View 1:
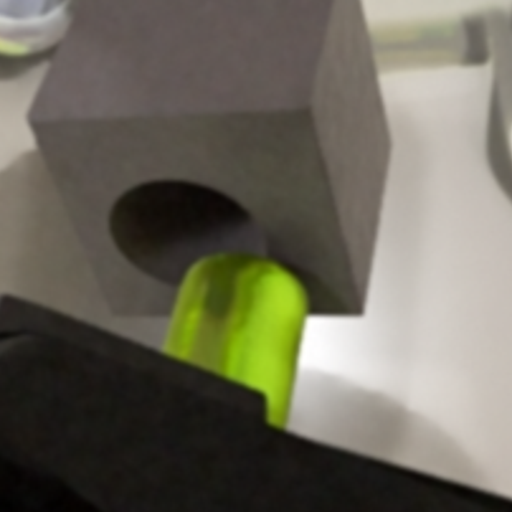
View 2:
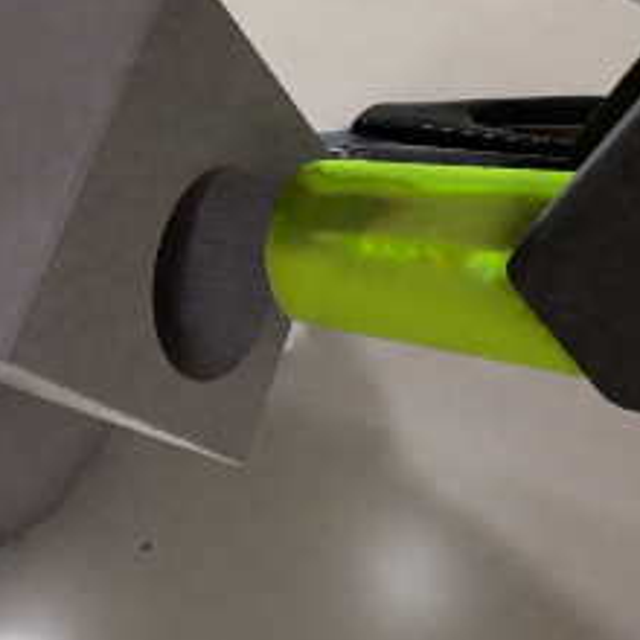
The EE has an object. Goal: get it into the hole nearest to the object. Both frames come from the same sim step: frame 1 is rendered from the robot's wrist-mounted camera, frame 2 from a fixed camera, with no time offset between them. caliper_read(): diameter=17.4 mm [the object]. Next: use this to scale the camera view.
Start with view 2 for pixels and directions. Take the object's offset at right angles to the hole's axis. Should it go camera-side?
Yes.

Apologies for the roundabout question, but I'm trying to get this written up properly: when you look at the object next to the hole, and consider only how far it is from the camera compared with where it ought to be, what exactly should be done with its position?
Move it closer to the camera
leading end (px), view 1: [247, 291]
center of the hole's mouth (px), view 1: [186, 237]
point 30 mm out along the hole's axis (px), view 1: [129, 422]
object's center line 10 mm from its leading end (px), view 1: [232, 349]
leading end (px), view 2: [302, 240]
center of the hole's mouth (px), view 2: [223, 273]
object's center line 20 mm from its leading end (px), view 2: [495, 264]
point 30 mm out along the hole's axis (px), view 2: [545, 330]
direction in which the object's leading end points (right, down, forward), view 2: [-0.80, -0.10, 0.59]
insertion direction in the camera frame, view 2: [-0.80, -0.11, 0.58]
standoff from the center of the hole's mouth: 3 mm
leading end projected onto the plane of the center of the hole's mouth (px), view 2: [277, 237]
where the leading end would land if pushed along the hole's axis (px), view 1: [251, 273]
